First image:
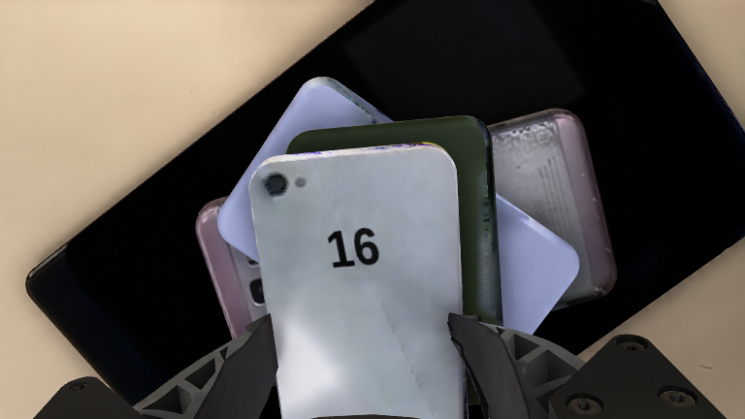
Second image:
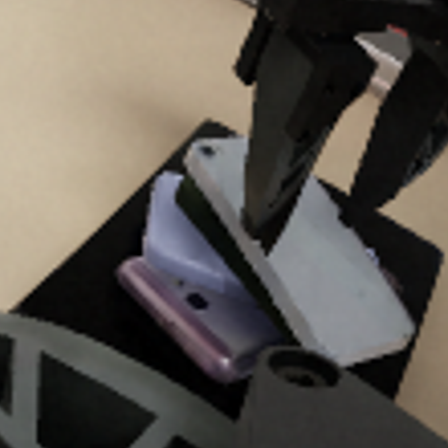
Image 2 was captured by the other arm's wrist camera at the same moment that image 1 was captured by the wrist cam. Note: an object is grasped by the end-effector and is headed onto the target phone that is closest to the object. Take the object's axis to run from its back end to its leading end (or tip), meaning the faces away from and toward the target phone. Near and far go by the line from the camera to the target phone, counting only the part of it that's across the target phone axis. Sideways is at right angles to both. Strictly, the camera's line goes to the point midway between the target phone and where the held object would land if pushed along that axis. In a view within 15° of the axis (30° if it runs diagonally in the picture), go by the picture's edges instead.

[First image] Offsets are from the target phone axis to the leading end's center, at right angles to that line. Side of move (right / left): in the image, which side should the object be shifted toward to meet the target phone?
Right

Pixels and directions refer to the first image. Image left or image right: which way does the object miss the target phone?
Image left

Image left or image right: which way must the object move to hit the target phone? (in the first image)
Image right

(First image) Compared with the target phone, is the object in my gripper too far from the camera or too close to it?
It's too far from the camera.

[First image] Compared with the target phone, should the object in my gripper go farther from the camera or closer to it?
It should go closer to the camera.

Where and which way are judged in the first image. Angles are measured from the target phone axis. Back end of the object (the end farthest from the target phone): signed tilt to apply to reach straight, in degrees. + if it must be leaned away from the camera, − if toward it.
-7.1°

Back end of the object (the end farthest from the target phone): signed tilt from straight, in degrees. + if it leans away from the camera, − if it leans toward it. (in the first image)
7.1°
